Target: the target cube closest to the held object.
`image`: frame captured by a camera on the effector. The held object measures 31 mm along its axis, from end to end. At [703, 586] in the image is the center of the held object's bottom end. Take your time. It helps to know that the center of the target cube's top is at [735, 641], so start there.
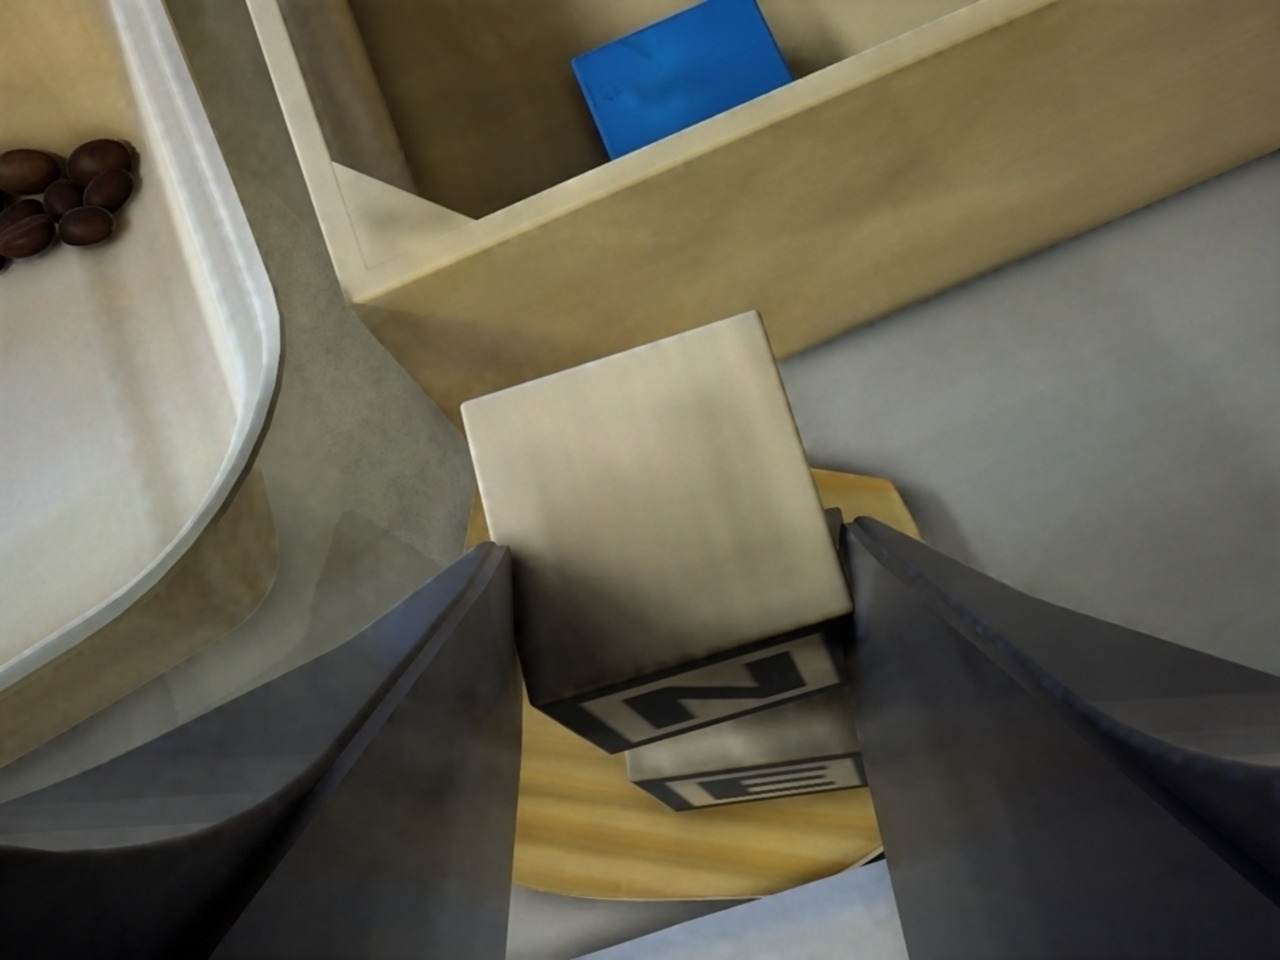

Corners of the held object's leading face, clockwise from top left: [544, 501], [793, 423], [875, 678], [608, 758]
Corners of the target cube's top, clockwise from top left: [600, 543], [841, 503], [881, 749], [625, 784]
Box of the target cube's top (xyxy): [600, 503, 881, 784]
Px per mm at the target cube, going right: 8.5
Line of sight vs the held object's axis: 17 degrees
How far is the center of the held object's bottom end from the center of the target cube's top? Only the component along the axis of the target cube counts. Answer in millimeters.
Unclear when looking along the axis: about 0 to 18 mm. A side view would settle it.
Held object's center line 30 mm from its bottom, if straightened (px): [650, 502]
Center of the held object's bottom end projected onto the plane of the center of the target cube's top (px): [723, 619]
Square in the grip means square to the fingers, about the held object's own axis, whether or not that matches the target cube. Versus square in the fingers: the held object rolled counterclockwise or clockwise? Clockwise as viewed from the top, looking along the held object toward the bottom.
Counterclockwise
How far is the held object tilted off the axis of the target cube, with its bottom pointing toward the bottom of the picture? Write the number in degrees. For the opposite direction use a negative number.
0
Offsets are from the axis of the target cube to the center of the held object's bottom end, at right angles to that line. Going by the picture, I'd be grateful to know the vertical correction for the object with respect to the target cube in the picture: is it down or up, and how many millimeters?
Down, 2.7 mm
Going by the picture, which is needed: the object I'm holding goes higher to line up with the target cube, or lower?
lower
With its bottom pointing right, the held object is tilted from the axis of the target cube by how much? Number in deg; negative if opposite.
0
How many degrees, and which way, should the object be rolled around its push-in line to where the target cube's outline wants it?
8° clockwise.
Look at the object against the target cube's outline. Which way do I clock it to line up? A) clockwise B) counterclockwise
A
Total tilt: 0 degrees
